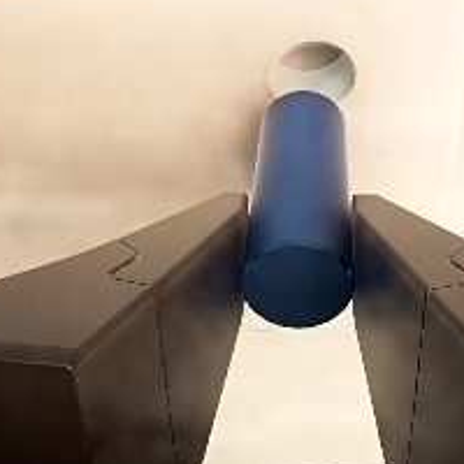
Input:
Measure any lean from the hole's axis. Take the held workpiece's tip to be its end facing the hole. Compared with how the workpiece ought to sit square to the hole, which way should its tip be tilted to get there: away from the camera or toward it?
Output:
Toward it
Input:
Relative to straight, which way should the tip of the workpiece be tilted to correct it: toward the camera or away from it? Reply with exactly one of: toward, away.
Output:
toward
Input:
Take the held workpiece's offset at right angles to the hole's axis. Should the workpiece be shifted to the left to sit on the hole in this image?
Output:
No
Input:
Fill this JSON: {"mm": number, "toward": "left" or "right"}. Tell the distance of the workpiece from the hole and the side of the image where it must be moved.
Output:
{"mm": 2.9, "toward": "right"}
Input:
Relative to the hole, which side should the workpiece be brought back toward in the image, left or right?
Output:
Right
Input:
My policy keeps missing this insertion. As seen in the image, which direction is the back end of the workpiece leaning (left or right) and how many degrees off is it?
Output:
Left, 4 degrees
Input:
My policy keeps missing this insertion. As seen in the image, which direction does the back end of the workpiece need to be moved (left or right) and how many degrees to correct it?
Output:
Right, 4 degrees
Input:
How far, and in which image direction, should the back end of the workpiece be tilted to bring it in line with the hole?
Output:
4° to the right
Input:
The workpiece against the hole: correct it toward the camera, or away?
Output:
toward the camera
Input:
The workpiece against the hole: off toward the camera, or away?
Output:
away
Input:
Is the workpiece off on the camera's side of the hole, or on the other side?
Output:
the other side
